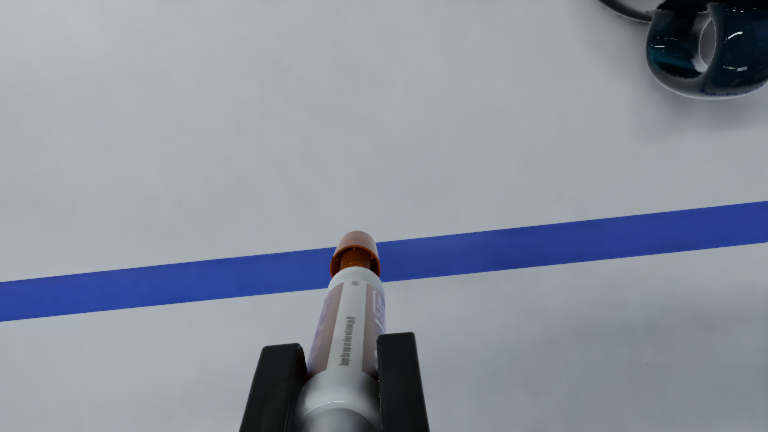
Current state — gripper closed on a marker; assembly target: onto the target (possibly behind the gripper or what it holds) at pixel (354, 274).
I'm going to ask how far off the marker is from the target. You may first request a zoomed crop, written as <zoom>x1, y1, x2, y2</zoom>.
<zoom>250, 210, 430, 390</zoom>
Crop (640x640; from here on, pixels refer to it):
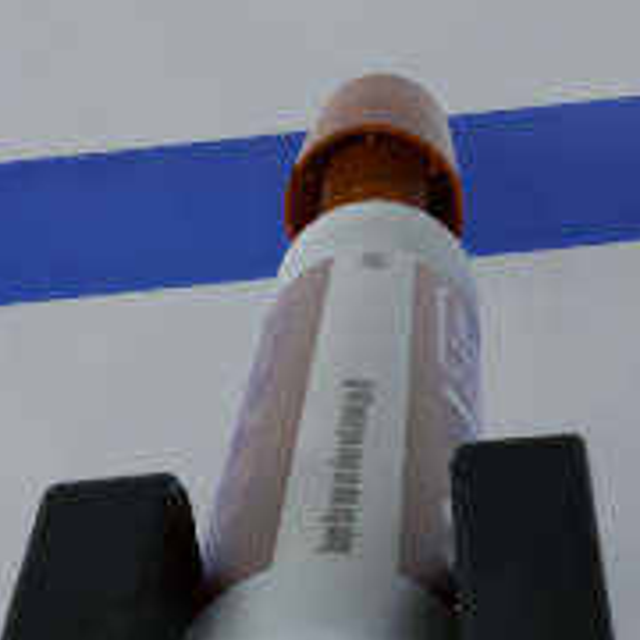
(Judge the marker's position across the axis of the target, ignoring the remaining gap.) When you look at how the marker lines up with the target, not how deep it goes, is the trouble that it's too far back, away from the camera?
No
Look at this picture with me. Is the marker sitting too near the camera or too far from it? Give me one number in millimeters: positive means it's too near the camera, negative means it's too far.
+3.8 mm
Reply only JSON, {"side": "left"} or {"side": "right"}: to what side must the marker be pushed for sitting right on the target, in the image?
{"side": "left"}
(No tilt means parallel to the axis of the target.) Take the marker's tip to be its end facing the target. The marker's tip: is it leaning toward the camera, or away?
away
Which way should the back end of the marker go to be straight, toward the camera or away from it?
Away from the camera, by 8°.
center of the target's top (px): [371, 230]
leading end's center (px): [376, 298]
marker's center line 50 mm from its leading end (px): [353, 504]
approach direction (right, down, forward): [0.00, -0.28, 0.96]
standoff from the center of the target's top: 25.2 mm
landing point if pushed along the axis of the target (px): [388, 196]
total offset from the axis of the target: 3.9 mm
